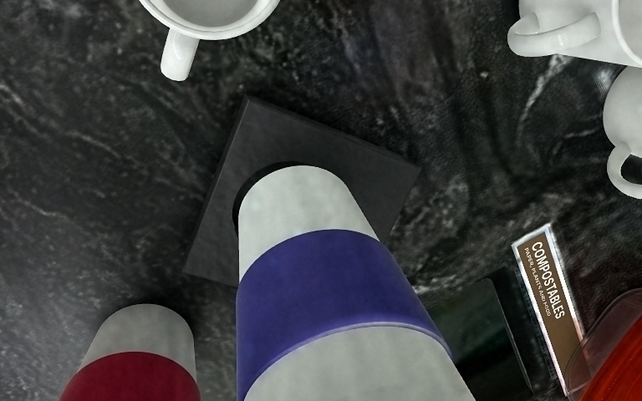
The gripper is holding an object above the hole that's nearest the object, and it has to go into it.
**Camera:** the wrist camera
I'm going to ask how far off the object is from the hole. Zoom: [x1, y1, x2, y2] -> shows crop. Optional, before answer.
[150, 1, 550, 401]
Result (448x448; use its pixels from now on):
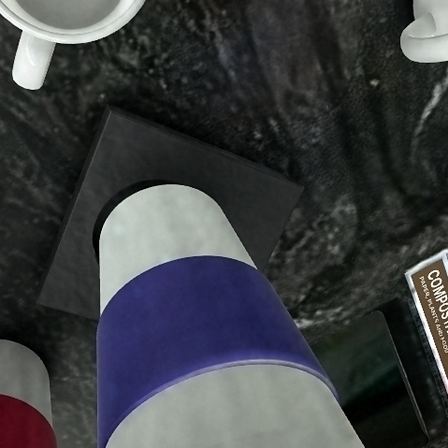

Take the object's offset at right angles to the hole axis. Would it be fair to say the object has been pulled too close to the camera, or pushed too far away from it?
pulled

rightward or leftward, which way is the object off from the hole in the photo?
rightward

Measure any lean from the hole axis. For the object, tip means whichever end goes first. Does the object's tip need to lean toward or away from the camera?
It needs to lean away from the camera.

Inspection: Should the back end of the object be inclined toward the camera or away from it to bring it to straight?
The back end should be inclined 16° toward the camera.
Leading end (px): x=163, y=235
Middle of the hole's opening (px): x=155, y=239
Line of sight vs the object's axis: 39 degrees
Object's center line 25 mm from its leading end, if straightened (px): x=171, y=254
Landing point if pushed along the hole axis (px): x=156, y=220
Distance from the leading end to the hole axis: 11 mm
